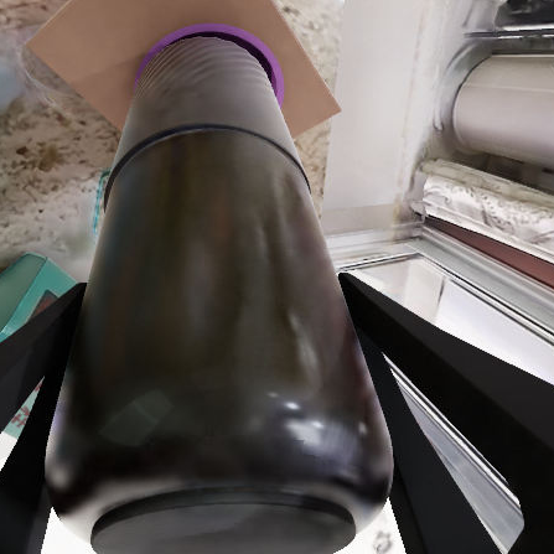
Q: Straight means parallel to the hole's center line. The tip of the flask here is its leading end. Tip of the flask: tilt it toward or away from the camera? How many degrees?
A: Toward, 6°

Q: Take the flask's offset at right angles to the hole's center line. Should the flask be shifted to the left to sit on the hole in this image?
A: No

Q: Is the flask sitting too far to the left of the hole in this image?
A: Yes

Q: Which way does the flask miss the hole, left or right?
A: left
